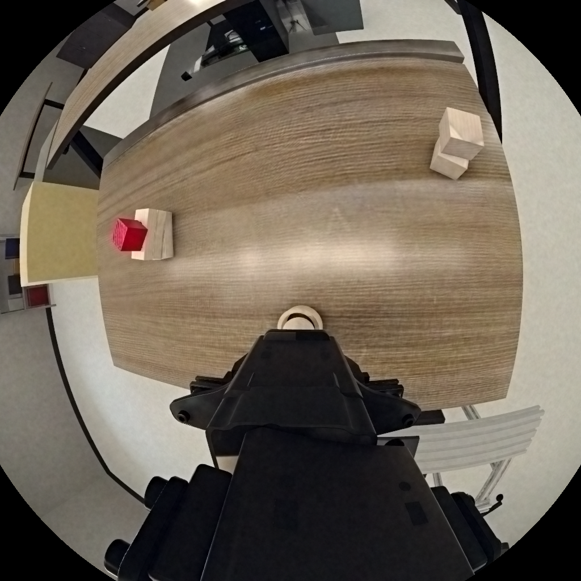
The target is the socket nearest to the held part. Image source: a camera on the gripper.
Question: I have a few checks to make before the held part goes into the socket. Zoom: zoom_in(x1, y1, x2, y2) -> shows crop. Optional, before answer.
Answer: zoom_in(250, 290, 350, 390)
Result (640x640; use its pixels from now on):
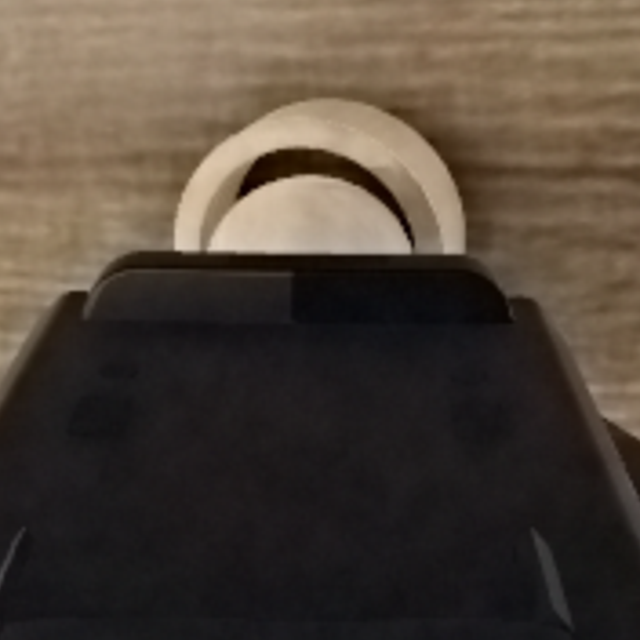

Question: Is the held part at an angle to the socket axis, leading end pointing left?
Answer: yes

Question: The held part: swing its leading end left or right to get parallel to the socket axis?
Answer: right
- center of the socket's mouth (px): (305, 256)
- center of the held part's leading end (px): (309, 277)
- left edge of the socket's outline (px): (199, 247)
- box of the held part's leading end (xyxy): [204, 174, 415, 376]
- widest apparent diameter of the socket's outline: 223 px
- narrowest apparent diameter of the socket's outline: 204 px
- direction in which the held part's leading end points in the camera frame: [0.04, -0.10, 0.99]
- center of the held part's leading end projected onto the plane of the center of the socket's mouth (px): (323, 263)
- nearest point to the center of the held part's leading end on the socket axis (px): (291, 270)
